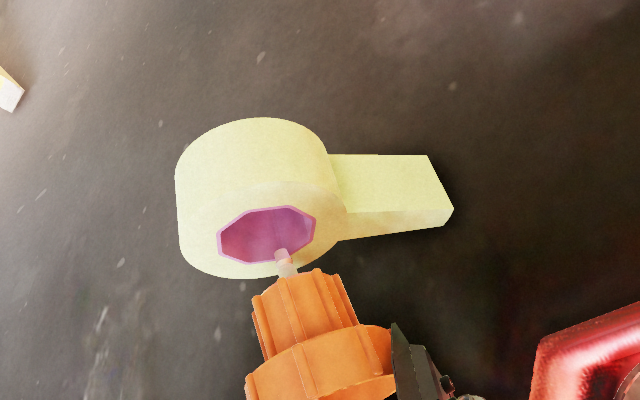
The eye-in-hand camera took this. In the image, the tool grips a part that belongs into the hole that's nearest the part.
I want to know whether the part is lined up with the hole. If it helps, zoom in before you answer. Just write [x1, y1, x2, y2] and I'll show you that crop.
[160, 130, 430, 400]
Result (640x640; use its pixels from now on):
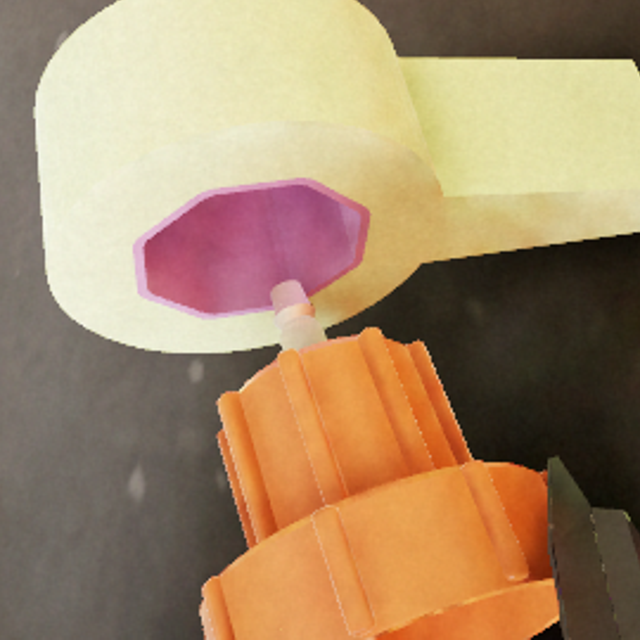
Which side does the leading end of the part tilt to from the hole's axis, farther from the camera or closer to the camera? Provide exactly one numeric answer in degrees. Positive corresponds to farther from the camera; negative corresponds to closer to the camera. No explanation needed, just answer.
-1.9
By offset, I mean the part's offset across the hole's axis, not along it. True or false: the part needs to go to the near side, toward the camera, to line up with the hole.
True
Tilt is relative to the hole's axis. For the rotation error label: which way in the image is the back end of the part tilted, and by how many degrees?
Right, 6.0°
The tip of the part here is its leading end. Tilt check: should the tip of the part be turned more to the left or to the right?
right
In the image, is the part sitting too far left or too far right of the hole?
Right
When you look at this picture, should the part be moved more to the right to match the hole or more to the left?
left
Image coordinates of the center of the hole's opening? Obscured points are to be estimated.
[253, 253]
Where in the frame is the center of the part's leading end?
[285, 289]
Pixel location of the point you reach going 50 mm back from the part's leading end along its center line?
[371, 535]
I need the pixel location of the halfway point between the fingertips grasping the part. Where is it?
[404, 543]
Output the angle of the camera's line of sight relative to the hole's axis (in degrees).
57.2 degrees
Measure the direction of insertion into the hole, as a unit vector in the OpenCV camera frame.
[-0.24, -0.78, 0.58]
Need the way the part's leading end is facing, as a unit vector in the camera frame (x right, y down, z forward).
[-0.34, -0.77, 0.54]
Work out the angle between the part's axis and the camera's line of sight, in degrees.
61.4 degrees
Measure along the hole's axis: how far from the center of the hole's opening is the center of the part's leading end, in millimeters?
4.8 mm
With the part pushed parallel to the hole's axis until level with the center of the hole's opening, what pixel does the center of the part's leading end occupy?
[280, 268]
